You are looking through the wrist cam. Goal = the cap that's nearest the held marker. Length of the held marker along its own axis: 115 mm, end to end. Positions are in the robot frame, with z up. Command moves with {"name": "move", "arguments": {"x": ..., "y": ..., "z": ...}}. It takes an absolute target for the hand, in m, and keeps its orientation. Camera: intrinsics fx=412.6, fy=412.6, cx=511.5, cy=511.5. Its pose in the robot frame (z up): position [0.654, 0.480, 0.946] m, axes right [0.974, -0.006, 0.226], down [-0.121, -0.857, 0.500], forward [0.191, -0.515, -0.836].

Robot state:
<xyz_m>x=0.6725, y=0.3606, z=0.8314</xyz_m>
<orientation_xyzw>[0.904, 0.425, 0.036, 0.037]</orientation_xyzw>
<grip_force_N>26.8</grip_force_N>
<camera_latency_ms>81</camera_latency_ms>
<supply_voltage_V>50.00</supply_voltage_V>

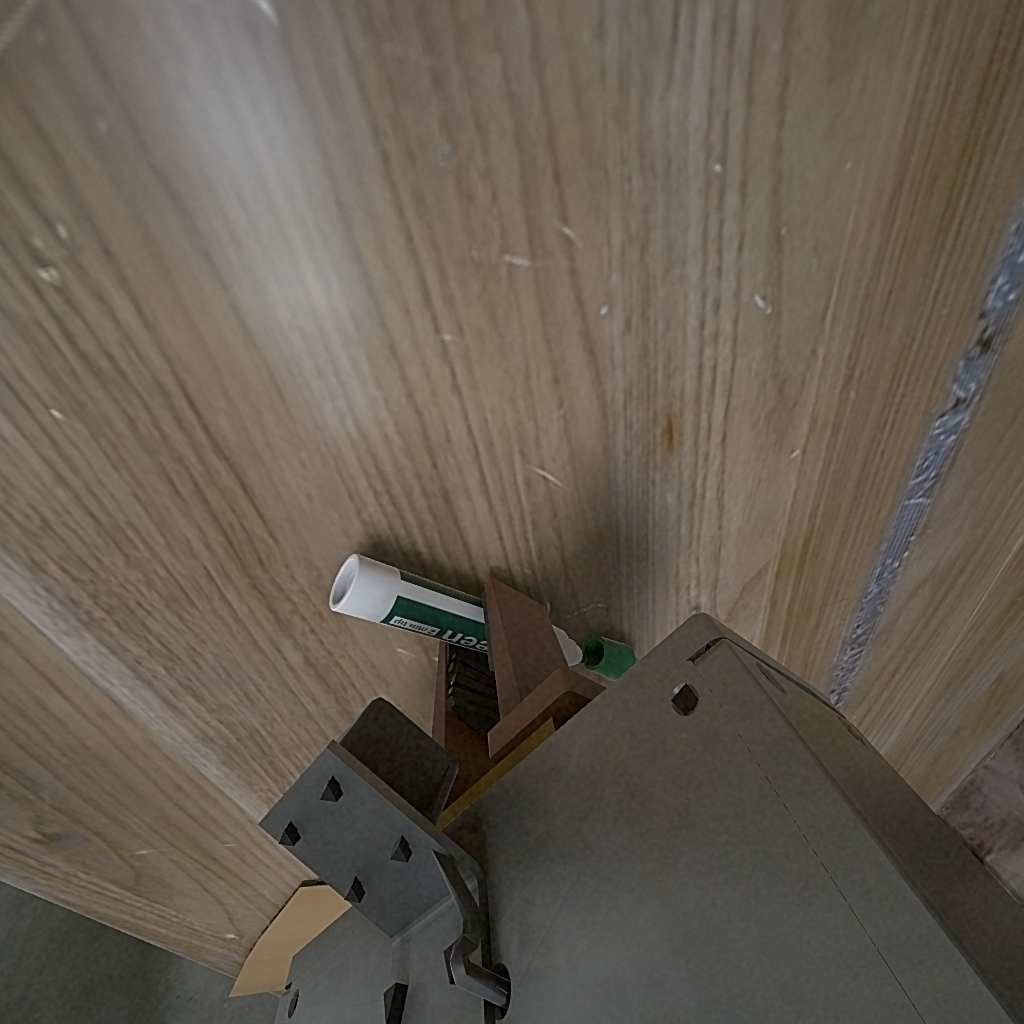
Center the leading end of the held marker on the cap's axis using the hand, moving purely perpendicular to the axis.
{"name": "move", "arguments": {"x": 0.6737, "y": 0.3623, "z": 0.8280}}
